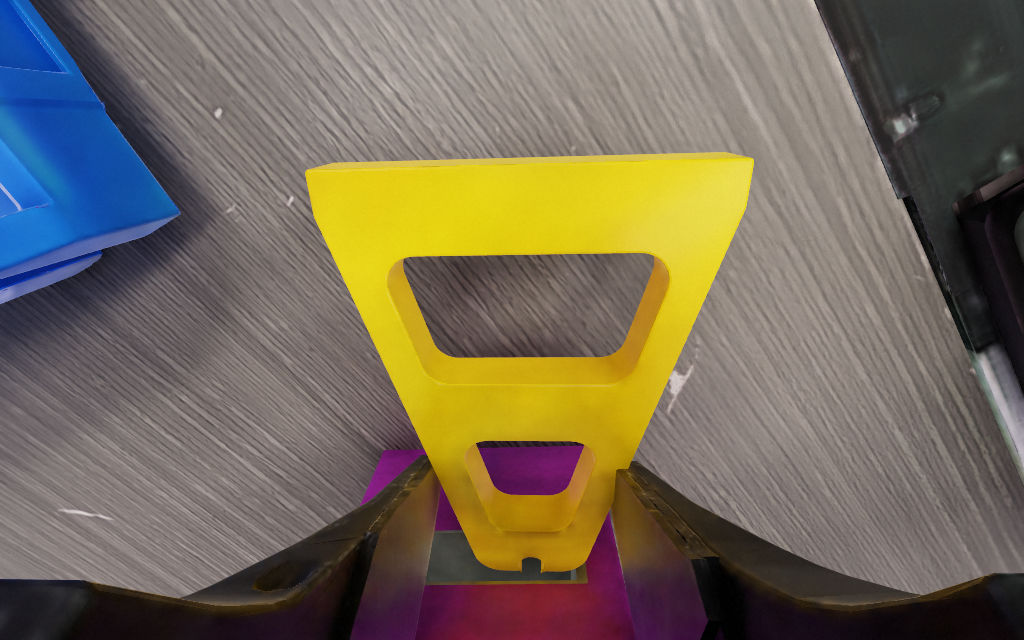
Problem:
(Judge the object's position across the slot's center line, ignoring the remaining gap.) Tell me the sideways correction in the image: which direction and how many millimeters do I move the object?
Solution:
Left, 13.0 mm
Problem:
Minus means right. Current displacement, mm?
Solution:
-13.0 mm
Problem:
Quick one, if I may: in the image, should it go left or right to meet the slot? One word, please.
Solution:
left
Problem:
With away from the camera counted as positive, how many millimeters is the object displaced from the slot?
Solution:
-1.6 mm
